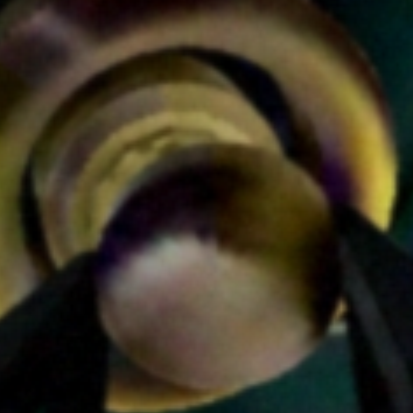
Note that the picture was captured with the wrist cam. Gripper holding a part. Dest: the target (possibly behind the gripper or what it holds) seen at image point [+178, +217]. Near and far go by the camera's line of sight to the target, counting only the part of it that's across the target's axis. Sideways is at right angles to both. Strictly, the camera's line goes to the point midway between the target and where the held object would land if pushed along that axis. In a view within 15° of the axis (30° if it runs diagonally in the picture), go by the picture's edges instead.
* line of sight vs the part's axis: 27°
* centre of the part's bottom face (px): (221, 253)
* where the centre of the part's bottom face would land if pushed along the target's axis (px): (181, 183)
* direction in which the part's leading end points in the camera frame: [-0.08, -0.24, 0.97]

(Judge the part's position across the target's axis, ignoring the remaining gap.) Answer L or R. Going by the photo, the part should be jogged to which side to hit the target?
L

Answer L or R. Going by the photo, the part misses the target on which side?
R
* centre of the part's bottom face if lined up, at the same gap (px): (218, 293)
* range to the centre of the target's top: 22.3 cm
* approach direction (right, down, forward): [-0.34, -0.19, 0.92]

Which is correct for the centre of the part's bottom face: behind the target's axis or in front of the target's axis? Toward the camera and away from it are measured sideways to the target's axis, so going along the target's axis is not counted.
in front

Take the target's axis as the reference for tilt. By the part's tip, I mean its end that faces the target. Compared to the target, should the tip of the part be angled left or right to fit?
Left.

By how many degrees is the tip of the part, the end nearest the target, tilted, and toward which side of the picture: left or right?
15° to the right
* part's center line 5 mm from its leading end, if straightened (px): (228, 266)
